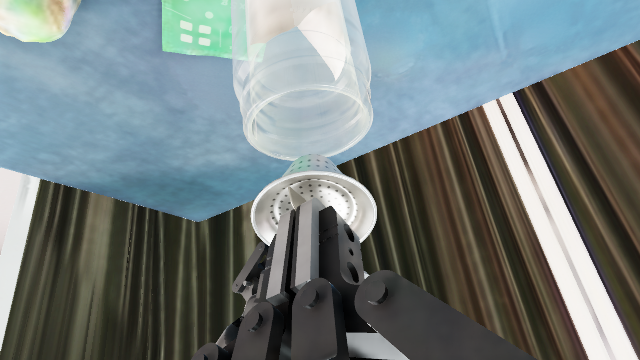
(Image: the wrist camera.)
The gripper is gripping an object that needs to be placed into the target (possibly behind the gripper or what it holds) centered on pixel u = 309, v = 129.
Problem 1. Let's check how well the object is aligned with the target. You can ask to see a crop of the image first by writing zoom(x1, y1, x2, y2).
zoom(190, 20, 390, 220)
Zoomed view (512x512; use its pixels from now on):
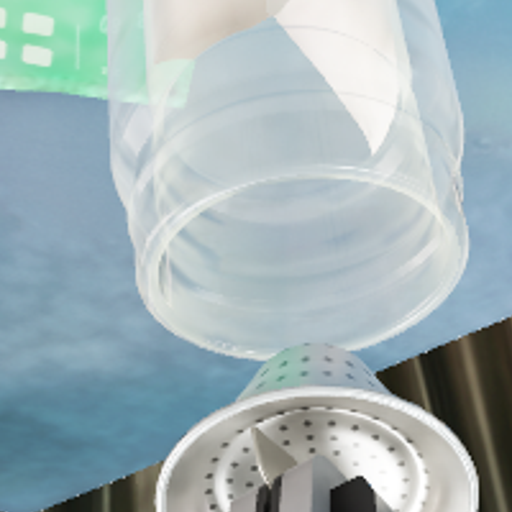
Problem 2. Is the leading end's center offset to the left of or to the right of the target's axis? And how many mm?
left, 1.1 mm
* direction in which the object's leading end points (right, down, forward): [-0.04, -0.66, 0.75]
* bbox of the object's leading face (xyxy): [250, 340, 377, 437]
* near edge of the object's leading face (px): [308, 340]
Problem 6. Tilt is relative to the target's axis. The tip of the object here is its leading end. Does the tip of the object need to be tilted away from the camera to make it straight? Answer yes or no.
no
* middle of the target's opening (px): [305, 279]
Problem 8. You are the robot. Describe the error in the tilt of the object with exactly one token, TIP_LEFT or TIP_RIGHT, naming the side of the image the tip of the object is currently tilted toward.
TIP_RIGHT
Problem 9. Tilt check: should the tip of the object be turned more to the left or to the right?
left
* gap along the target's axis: 17.2 mm
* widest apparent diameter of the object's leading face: 127 px
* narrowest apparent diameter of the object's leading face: 97 px
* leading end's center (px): [313, 391]
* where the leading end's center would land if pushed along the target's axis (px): [302, 304]
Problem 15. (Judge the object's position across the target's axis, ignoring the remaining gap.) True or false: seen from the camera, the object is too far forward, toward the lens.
False
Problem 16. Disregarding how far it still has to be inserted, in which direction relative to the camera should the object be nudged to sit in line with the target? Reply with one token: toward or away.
toward
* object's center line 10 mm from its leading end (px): [315, 431]
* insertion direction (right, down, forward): [-0.12, -0.89, 0.45]
